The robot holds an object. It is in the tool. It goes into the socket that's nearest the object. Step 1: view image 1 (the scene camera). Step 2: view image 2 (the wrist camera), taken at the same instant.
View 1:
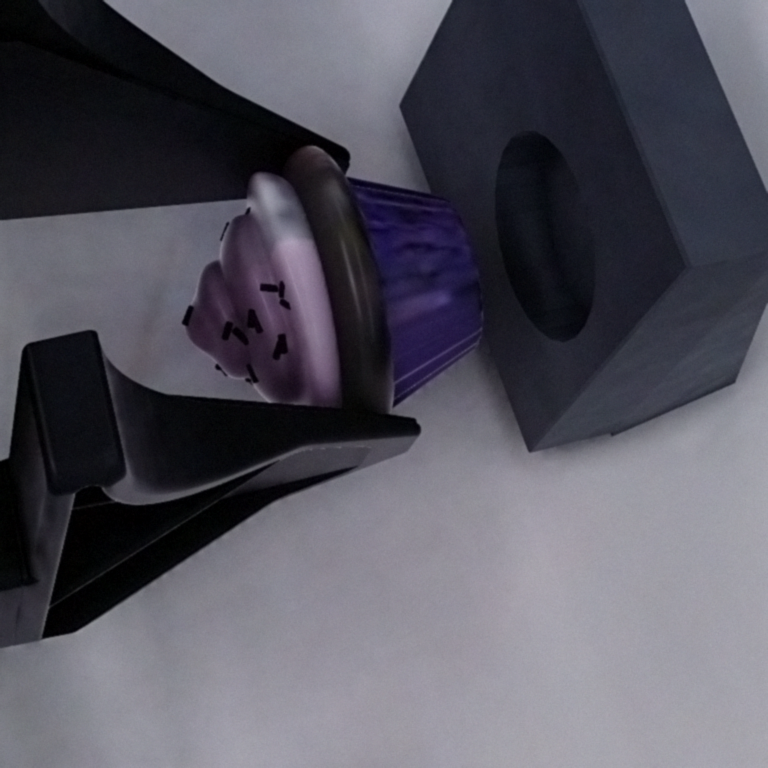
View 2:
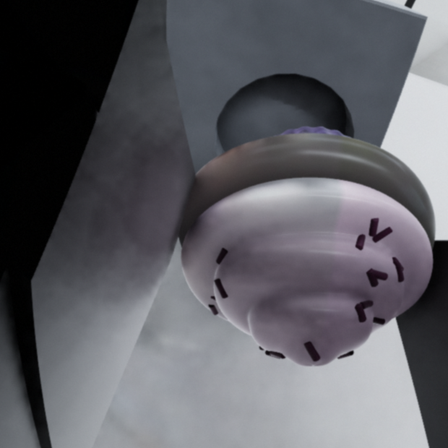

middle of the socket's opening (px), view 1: (543, 236)
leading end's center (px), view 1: (461, 272)
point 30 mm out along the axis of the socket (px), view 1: (400, 266)
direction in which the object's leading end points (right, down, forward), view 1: [0.96, -0.21, 0.18]
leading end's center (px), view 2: (309, 172)
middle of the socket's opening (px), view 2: (284, 140)
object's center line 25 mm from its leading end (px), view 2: (311, 246)
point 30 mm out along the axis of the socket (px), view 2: (294, 198)
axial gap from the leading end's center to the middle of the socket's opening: 19.6 mm
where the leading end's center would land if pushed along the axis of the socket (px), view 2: (301, 138)
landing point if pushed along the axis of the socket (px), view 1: (554, 252)

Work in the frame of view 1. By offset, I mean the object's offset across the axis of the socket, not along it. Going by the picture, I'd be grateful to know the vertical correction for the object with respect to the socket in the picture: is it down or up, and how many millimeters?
Up, 3.4 mm

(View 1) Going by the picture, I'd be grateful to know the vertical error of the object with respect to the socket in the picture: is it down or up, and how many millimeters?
Down, 3.4 mm

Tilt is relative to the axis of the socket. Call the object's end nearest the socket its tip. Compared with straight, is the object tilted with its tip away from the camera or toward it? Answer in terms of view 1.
It's tilted with its tip toward the camera.

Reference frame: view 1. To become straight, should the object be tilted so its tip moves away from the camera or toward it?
It should be tilted so its tip moves away from the camera.

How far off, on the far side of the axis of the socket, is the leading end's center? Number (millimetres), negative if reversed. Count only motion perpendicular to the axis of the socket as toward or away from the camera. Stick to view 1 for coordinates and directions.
-3.4

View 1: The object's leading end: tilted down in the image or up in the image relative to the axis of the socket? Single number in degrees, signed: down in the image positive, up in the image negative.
0

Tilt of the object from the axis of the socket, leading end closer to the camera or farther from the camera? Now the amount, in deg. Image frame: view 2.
7° closer

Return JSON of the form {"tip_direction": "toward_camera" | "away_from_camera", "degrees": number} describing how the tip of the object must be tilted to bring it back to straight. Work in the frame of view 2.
{"tip_direction": "away_from_camera", "degrees": 7}
